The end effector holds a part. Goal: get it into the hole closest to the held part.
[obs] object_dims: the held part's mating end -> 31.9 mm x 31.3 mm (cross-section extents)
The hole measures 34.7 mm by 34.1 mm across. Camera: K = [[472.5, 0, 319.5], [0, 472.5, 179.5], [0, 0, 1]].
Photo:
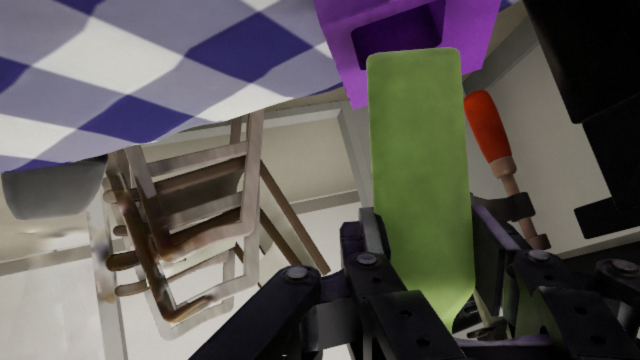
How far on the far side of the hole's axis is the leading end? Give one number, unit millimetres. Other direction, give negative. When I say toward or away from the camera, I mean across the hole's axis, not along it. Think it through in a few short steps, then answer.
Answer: Leading end at [409, 62], hole at [399, 38]
Gap along the axis ≈ 11.7 mm
Pushed straight in, it lands at [400, 35]
Its miss has a component of 2.3 px closer to the camera
Scale that way ≈ 1.27 px/mm
Offset = 2.3 / 1.27 = 1.8 mm
=> -1.8
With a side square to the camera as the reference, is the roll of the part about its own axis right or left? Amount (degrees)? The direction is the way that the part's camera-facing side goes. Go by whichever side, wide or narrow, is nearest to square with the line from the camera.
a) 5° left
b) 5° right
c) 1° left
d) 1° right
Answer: b
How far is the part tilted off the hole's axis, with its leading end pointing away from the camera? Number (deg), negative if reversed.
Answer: -6
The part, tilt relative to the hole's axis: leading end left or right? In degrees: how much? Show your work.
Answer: Leading end at [409, 62]
50 mm back along its center line: [417, 196]
If it were straight, that would be at [452, 189]
The difference has a component of 36.0 px left
At about 2.9 px/mm, that's 36.0 / 2.9 = 12.4 mm
Its rear end leans asin(12.4 / 50) = 14° that way, so its leading end points right
=> Right, 14°
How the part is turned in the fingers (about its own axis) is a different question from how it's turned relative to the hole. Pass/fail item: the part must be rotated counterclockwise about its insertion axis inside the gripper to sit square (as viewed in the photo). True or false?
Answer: False
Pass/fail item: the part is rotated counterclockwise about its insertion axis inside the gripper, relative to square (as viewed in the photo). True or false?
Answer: True
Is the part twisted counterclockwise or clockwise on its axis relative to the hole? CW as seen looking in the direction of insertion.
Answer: Clockwise
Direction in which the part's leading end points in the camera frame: [-0.04, -1.00, 0.09]
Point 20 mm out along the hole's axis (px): [414, 84]
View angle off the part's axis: 72°
